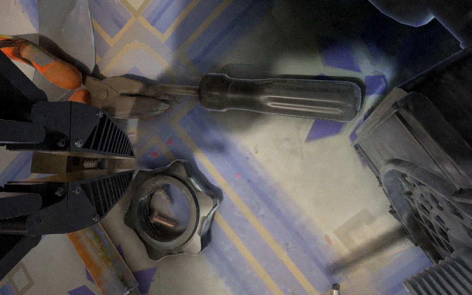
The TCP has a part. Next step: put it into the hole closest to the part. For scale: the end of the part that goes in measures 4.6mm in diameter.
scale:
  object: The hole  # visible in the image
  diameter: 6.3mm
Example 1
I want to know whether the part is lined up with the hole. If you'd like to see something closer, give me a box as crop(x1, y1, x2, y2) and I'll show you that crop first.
crop(40, 90, 140, 190)
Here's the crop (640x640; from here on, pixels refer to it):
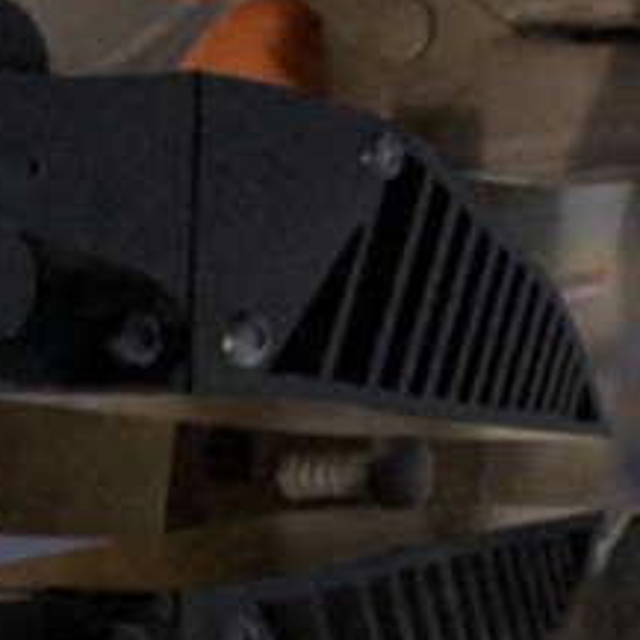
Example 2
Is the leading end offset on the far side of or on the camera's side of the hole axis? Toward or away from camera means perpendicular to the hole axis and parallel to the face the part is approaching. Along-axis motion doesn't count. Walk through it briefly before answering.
Leading end at (277, 476), hole at (230, 455)
Gap along the axis ≈ 1.0 mm
Pushed straight in, it lands at (270, 476)
Its miss has a component of 40.5 px away from the camera
Scale that way ≈ 8.25 px/mm
Offset = 40.5 / 8.25 = 4.9 mm
=> far side
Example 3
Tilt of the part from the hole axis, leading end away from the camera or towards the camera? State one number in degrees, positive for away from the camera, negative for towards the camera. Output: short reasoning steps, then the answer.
If it were straight, the part would be seen about 44° from end-on
It's seen about 50° from end-on
Its tail end leans 50 - 44 = 6° away from the camera, so its leading end points towards the camera
=> -6
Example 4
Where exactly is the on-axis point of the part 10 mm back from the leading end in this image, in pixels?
(364, 472)
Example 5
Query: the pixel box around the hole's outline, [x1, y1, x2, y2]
[203, 424, 256, 486]
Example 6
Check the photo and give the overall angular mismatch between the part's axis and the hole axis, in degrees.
6
